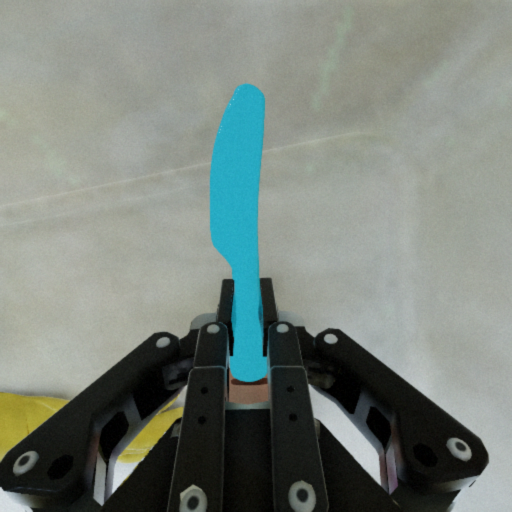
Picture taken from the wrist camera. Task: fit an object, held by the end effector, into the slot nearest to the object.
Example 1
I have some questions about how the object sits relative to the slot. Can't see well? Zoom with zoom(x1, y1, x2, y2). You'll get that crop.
zoom(140, 240, 350, 450)
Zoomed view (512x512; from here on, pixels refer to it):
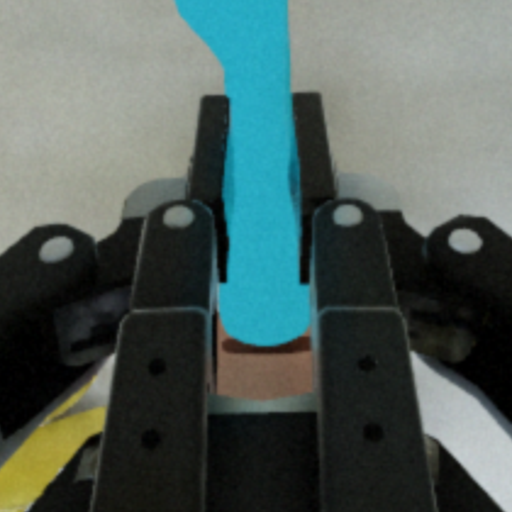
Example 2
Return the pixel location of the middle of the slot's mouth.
(268, 345)
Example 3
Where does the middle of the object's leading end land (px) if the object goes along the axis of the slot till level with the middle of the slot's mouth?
(267, 353)
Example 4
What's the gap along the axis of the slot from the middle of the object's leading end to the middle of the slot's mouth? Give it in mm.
4.7 mm
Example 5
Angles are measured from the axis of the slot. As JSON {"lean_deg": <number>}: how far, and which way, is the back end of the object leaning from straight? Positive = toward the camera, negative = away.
{"lean_deg": 14}
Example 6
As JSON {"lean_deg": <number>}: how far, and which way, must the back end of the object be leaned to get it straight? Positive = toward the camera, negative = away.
{"lean_deg": -14}
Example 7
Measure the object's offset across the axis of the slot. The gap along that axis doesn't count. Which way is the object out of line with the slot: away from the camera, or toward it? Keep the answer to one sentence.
It is out of line toward the camera.
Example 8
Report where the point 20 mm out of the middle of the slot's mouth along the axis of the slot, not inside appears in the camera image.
(267, 286)
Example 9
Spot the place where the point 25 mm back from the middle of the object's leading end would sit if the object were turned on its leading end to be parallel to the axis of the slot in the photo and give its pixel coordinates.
(264, 263)
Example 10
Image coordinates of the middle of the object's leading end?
(267, 339)
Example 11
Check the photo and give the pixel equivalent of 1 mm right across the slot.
3.4
